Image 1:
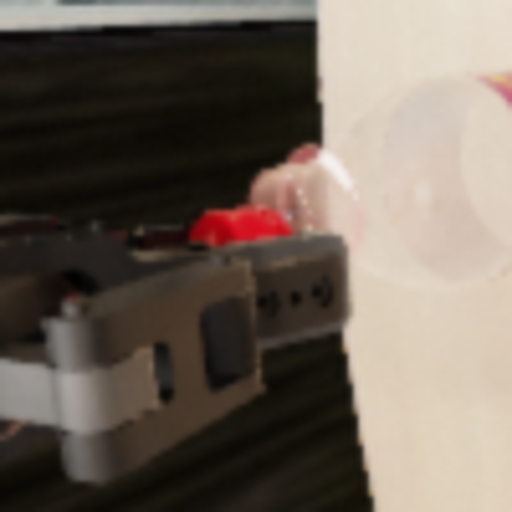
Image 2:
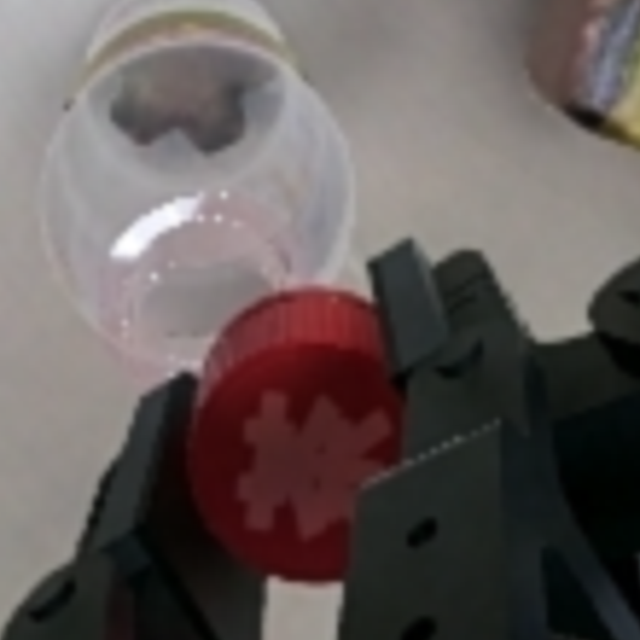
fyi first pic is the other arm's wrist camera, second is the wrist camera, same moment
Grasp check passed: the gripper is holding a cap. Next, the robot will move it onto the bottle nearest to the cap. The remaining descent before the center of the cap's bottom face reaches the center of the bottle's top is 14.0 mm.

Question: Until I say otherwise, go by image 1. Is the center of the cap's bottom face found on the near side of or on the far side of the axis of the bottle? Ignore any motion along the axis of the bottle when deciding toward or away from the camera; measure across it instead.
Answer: Near side

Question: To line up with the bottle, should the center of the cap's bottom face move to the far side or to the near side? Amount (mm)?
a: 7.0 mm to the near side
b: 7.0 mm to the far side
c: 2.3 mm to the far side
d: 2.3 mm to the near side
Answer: b

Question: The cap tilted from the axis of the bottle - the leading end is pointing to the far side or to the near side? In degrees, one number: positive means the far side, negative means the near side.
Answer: -5

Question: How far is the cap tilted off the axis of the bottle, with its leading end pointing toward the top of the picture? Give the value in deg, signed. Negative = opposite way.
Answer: -5
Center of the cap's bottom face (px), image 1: (267, 270)
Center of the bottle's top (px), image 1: (279, 220)
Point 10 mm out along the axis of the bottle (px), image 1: (251, 227)
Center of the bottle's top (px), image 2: (211, 340)
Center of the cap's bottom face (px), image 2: (314, 400)
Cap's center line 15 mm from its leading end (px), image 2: (315, 463)
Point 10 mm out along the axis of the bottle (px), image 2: (214, 373)
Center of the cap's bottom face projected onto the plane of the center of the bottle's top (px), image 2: (301, 352)
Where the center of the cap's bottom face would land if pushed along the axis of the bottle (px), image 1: (306, 258)

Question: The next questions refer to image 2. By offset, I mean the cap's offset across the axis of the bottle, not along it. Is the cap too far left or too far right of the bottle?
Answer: right

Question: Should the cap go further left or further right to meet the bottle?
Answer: left
